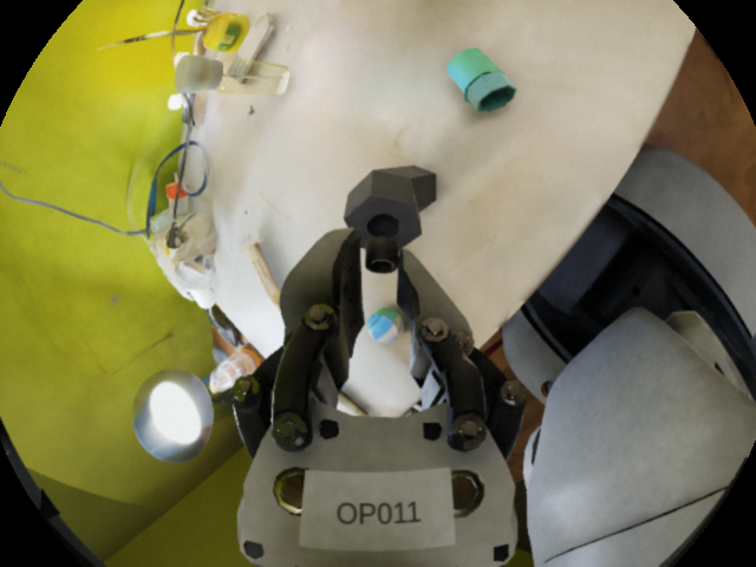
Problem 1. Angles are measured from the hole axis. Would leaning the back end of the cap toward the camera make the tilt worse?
No
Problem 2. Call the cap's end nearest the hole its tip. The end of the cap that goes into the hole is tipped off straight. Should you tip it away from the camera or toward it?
away
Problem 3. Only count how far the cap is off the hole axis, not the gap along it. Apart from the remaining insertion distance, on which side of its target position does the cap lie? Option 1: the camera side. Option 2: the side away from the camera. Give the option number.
1
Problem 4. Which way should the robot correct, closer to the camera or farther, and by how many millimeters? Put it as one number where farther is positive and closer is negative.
+3.4 mm
